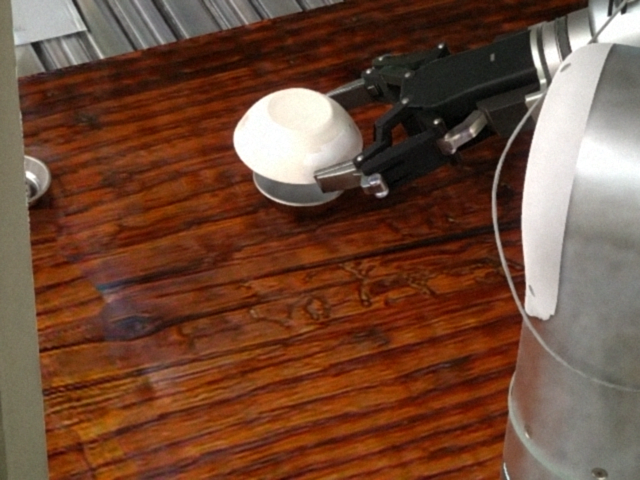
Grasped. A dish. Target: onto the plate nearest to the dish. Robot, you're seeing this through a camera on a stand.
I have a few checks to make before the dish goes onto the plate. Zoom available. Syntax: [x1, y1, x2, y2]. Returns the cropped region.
[200, 70, 380, 250]
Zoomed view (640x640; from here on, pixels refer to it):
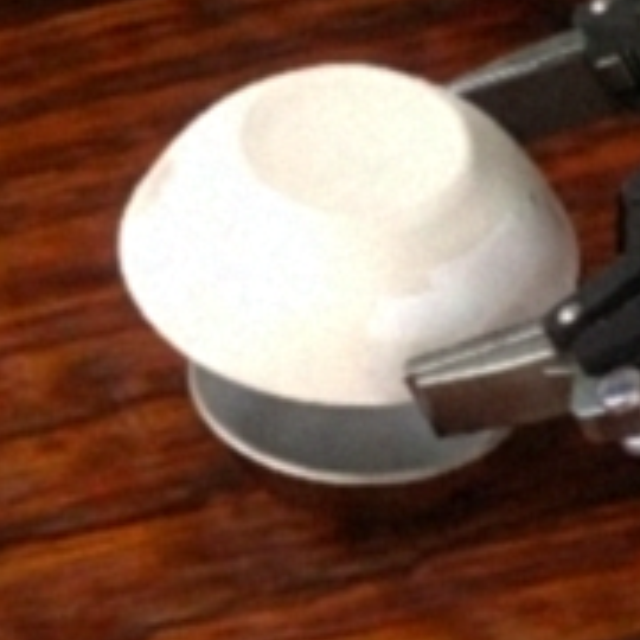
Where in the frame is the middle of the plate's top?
(360, 369)
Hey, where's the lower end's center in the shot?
(349, 254)
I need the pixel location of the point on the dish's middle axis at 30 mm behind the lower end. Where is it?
(351, 148)
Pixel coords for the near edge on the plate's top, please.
(357, 481)
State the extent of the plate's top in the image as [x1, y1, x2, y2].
[187, 262, 532, 480]
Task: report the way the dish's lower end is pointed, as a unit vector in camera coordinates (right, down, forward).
[-0.03, 0.72, 0.69]
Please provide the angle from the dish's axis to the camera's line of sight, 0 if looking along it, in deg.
49 deg
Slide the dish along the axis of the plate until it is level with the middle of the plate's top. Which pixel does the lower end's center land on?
(344, 381)
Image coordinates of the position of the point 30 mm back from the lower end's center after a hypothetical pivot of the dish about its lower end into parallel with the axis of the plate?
(352, 144)
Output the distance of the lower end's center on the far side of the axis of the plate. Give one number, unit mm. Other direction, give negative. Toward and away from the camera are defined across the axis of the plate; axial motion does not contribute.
-4.2
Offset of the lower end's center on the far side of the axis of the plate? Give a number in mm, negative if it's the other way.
-4.2
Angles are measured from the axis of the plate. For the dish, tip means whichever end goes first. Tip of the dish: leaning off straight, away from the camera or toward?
Away
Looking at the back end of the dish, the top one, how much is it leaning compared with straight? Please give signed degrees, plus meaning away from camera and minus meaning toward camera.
-3°
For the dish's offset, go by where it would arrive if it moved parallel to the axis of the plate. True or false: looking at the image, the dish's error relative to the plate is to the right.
False
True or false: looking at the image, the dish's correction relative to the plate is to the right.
True
